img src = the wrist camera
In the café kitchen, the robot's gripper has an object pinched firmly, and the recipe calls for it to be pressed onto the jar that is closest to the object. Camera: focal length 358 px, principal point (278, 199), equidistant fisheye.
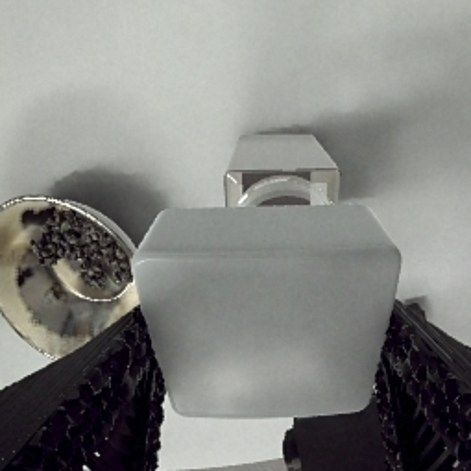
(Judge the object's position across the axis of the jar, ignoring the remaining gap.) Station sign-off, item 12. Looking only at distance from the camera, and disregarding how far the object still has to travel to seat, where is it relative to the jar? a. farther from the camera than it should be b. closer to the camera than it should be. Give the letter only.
b
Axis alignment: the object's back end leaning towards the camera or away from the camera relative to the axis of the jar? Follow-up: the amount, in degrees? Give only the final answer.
Away, 2°
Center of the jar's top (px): (286, 243)
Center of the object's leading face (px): (267, 297)
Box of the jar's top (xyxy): [229, 189, 341, 289]
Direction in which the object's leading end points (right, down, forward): [-0.05, -0.37, 0.93]
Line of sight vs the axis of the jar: 27°
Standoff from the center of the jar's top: 59 mm
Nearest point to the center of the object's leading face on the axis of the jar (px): (297, 326)
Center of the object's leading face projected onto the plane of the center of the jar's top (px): (265, 219)
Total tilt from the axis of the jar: 2°
